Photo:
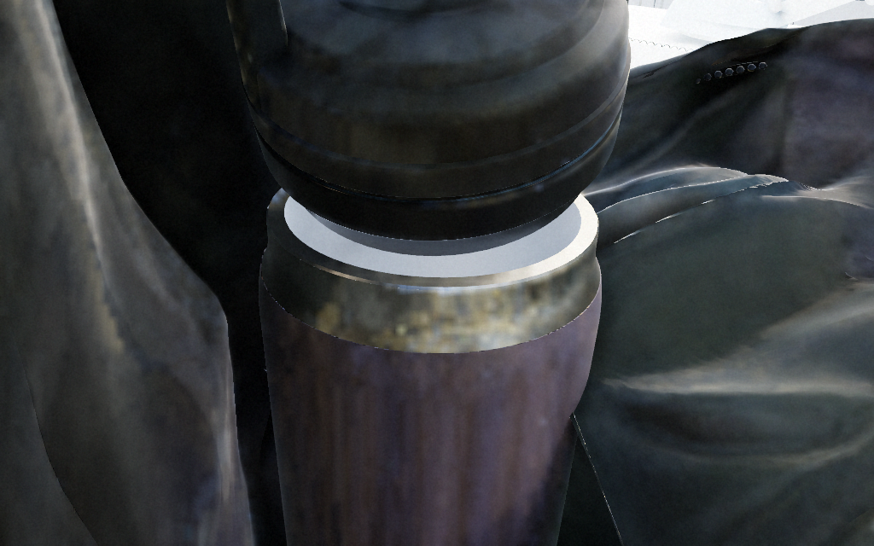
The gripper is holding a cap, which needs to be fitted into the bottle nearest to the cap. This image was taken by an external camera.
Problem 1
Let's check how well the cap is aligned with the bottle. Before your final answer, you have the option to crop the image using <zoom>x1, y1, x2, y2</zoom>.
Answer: <zoom>190, 0, 690, 500</zoom>
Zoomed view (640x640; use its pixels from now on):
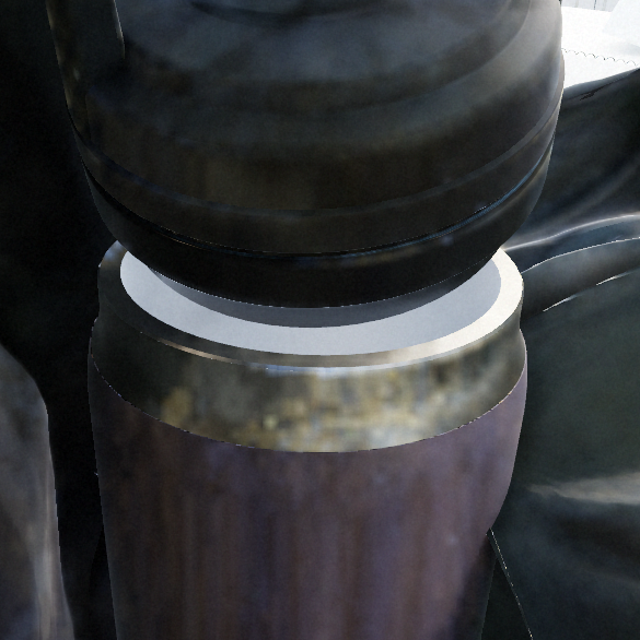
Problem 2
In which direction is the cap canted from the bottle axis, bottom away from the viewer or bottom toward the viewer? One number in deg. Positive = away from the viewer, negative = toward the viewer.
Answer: 20
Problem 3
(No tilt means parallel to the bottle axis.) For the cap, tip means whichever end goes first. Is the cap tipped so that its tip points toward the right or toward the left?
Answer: Its tip points toward the right.
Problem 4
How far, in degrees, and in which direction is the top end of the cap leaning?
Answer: 4° to the left
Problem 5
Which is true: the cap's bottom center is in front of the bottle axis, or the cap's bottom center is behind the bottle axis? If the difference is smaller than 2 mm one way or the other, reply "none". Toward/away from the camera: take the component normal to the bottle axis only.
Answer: none
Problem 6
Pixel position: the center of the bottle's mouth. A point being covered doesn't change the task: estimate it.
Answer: [311, 262]
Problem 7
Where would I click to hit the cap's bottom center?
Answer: [319, 182]
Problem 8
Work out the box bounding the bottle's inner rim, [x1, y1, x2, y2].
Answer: [120, 200, 500, 355]
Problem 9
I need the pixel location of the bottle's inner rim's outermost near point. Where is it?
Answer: [307, 356]
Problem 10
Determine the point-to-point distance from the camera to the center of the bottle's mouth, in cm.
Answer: 15.6 cm
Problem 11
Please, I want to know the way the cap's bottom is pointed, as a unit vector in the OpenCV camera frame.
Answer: [0.04, 0.64, 0.76]
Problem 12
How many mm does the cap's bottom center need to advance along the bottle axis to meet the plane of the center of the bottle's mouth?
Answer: 15 mm
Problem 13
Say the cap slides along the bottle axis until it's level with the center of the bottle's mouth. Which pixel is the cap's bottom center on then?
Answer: [315, 262]
